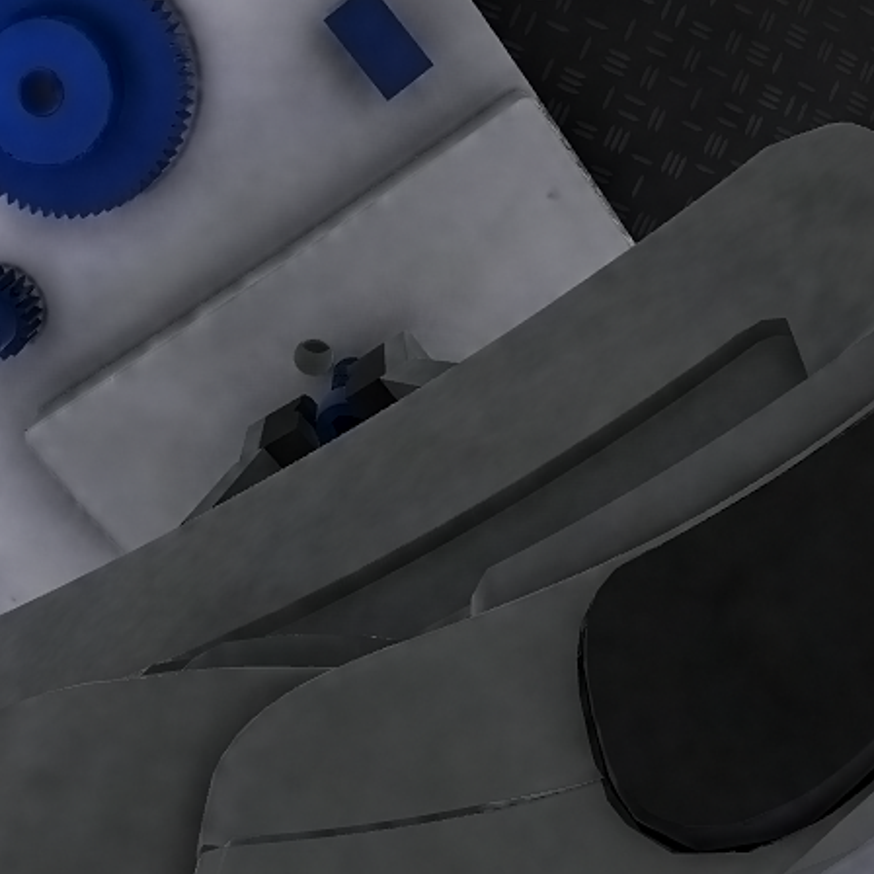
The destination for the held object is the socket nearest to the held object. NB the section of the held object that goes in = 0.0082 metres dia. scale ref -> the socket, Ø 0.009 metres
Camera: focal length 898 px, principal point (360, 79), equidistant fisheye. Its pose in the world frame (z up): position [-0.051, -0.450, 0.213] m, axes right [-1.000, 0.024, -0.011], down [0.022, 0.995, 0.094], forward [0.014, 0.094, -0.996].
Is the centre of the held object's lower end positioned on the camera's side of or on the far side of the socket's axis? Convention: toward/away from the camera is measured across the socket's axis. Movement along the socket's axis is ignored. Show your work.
Leading end at (351, 372), socket at (313, 357)
Gap along the axis ≈ 2.5 mm
Pushed straight in, it lands at (351, 368)
Its miss has a component of 6.3 px away from the camera
Scale that way ≈ 3.9 px/mm
Offset = 6.3 / 3.9 = 1.6 mm
=> Far side
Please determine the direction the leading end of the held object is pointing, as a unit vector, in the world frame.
[-0.01, -0.02, -1.00]
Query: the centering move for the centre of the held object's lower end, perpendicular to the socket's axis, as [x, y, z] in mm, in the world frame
[8.7, -2.8, 0.0]
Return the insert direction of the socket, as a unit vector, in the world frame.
[0.00, 0.00, -1.00]
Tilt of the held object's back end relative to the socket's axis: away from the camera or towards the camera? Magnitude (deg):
1 deg away
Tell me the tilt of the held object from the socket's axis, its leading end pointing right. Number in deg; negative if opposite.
1
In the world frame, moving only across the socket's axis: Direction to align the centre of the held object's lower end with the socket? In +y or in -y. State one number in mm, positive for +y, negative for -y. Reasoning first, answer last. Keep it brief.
Move right ≈ -9.0 mm, along [-0.99, 0.13, 0.00]
Move away from the camera ≈ -1.6 mm, along [0.13, 0.99, 0.00]
y: -9.0 × 0.13 + -1.6 × 0.99 = -2.8 mm
=> -2.8
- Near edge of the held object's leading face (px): (353, 356)
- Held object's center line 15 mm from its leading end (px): (349, 401)
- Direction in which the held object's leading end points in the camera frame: [0.02, -0.11, 0.99]
